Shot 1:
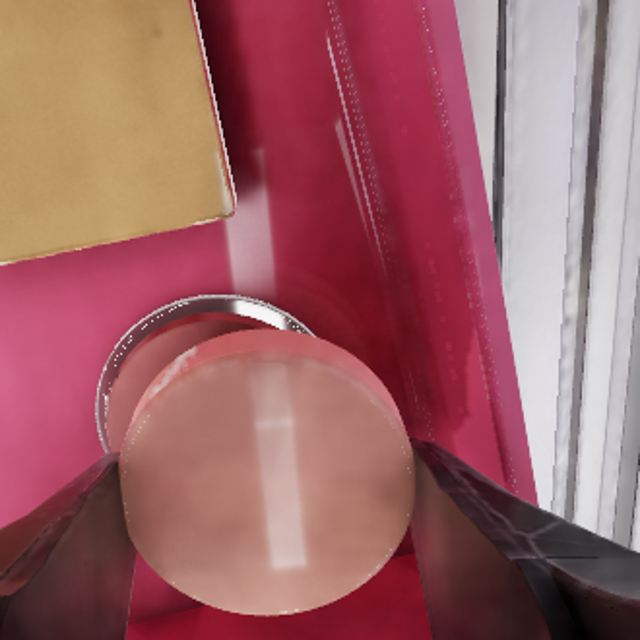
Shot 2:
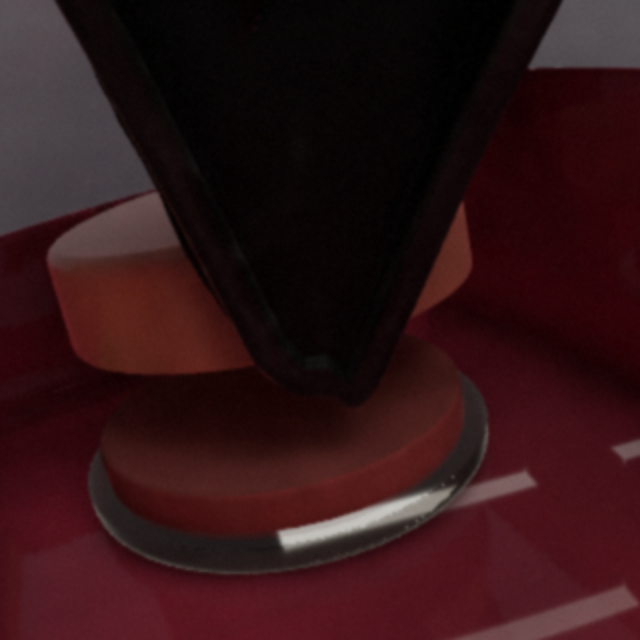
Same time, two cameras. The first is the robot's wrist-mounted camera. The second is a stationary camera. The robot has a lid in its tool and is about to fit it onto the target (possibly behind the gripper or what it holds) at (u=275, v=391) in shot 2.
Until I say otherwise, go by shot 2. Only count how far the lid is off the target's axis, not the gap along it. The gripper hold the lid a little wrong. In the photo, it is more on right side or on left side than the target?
Right side
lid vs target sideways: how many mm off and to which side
2.0 mm, right
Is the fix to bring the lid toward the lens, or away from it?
Toward the lens, 9.8 mm.
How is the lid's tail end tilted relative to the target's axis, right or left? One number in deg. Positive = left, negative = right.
0.9
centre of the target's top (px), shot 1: [220, 429]
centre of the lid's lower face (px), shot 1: [267, 463]
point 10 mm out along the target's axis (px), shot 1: [218, 451]
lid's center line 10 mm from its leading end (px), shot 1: [267, 487]
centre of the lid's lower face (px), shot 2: [268, 286]
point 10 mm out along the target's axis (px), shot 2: [260, 321]
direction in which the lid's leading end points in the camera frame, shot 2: [0.23, 0.84, 0.49]
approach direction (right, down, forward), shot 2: [0.22, 0.85, 0.48]
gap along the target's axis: 11.5 mm
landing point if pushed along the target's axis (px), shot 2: [284, 361]
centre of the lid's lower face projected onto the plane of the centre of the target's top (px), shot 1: [266, 438]
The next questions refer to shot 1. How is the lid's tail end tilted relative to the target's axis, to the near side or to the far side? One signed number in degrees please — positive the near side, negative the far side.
0.9
